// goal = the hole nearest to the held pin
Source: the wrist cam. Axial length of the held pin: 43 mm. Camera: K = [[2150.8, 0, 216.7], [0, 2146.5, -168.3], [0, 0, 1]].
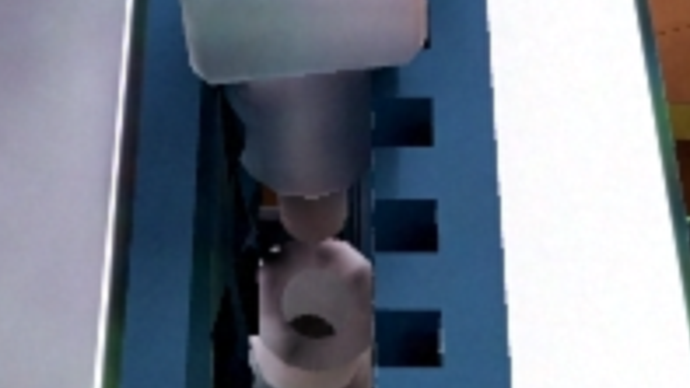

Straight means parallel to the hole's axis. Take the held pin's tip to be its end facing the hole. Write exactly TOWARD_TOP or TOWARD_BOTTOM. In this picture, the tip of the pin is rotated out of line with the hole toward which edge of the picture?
TOWARD_BOTTOM
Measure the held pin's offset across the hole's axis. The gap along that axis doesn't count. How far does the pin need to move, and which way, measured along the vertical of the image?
4.0 mm toward the bottom
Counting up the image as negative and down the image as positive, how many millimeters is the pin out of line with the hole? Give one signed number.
-4.0 mm
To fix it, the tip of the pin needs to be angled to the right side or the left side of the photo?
It needs to be angled to the left side.
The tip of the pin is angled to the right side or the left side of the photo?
It is angled to the right side.
